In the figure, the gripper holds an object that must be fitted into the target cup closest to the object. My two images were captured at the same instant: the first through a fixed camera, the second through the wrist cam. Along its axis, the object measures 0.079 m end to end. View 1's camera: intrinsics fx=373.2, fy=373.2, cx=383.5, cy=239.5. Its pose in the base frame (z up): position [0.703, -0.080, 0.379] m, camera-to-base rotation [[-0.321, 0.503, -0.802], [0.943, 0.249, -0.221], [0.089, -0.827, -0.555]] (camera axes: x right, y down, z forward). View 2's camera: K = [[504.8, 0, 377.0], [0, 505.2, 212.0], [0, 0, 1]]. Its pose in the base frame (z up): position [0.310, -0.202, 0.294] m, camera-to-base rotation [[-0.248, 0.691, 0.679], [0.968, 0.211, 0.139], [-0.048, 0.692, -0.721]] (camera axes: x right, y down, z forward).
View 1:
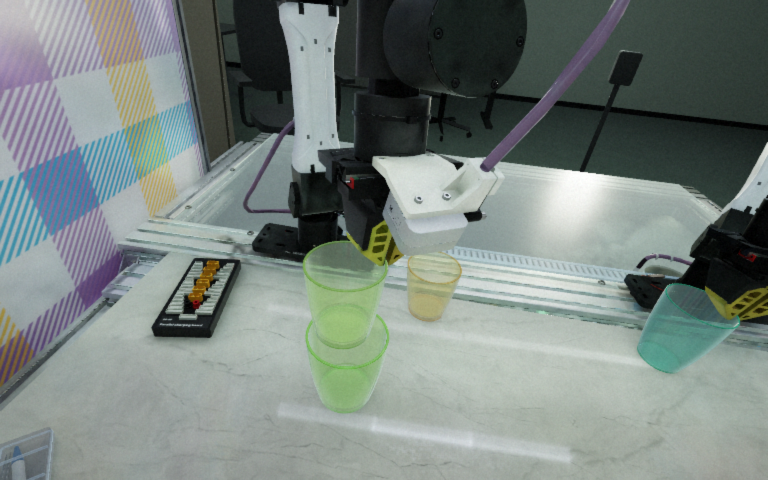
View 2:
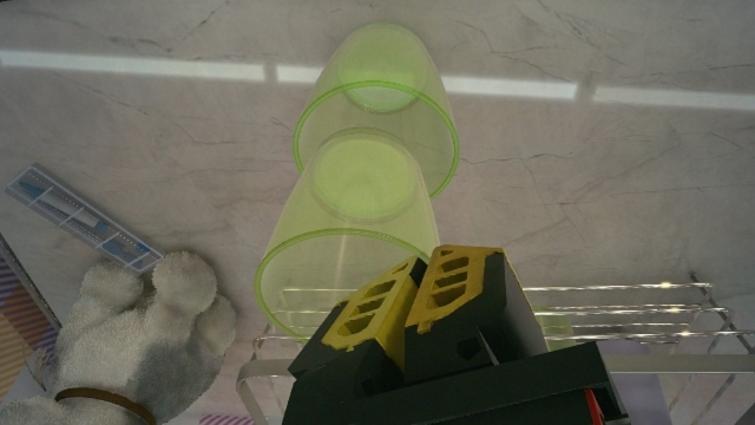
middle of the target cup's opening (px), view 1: (347, 333)
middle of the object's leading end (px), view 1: (342, 328)
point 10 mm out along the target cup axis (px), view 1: (348, 326)
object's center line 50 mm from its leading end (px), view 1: (344, 289)
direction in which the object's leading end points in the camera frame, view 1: [-0.09, 0.84, 0.53]
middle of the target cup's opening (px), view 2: (375, 156)
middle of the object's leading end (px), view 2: (365, 171)
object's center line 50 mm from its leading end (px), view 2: (357, 244)
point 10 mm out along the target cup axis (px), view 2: (374, 169)
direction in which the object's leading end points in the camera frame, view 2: [0.05, -0.67, 0.74]
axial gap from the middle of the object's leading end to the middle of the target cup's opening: 8.7 mm
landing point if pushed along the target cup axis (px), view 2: (366, 160)
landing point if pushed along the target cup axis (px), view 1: (342, 334)

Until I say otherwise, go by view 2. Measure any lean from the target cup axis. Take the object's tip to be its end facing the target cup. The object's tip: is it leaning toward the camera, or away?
away

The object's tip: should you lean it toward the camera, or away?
toward

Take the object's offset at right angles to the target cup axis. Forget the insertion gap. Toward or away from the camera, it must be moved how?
Toward the camera

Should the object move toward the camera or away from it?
toward

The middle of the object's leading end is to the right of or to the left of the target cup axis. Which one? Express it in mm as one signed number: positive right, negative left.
-4.5

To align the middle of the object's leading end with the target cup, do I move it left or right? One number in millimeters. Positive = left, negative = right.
-4.5
